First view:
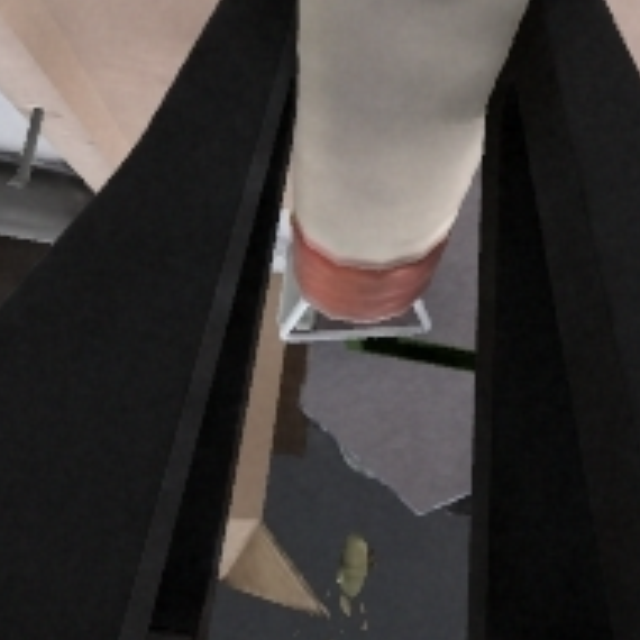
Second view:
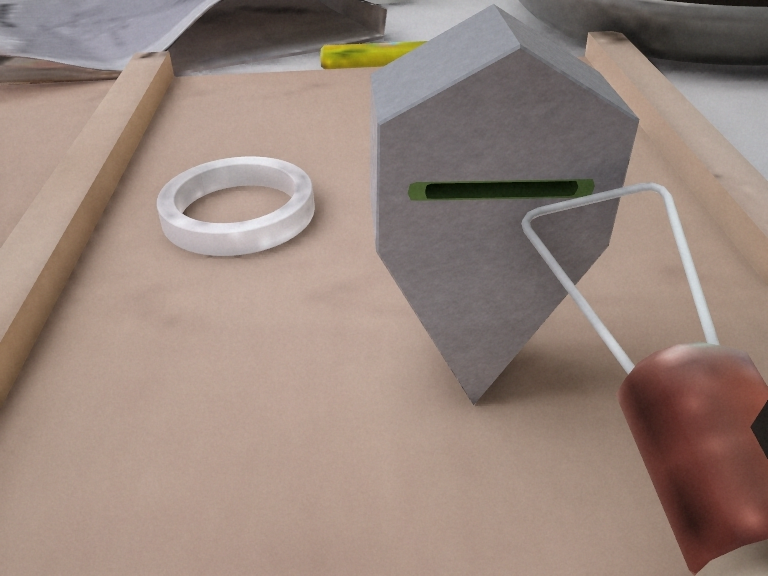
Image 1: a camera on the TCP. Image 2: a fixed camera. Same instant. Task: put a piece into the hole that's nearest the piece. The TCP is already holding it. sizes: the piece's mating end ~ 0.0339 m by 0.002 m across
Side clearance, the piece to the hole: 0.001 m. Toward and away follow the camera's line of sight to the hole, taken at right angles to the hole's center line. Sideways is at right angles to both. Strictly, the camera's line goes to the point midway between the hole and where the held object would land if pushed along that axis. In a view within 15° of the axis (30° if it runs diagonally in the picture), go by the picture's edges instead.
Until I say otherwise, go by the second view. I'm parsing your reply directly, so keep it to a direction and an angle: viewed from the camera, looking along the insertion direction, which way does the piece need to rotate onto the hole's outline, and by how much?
clockwise 13°
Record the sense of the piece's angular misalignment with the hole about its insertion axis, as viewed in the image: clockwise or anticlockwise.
anticlockwise
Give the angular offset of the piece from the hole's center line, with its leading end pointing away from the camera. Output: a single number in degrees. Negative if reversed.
-10
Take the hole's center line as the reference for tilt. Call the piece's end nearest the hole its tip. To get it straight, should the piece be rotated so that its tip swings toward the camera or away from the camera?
Away from the camera
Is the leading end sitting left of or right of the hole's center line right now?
Right
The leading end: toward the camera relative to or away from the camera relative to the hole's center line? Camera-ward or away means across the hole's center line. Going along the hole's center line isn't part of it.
Away
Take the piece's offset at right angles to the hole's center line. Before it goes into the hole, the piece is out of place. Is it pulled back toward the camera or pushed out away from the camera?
Pushed out
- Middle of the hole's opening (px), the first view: (438, 354)
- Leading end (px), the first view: (353, 334)
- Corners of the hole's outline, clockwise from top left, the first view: (362, 331), (517, 360), (515, 378), (360, 349)
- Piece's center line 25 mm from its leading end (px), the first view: (358, 309)
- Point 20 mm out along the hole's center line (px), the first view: (454, 353)
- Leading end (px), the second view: (589, 196)
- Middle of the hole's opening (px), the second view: (501, 189)
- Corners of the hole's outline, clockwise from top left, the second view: (425, 183), (579, 180), (576, 196), (424, 198)
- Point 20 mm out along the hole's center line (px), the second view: (520, 236)
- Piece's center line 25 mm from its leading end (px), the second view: (627, 272)
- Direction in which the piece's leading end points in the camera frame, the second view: [-0.12, -0.72, 0.68]
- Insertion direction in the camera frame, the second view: [-0.07, -0.60, 0.80]
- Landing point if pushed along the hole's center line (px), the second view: (586, 191)
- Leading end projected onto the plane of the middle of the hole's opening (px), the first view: (352, 335)
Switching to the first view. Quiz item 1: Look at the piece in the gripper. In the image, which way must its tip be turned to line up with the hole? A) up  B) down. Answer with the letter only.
A
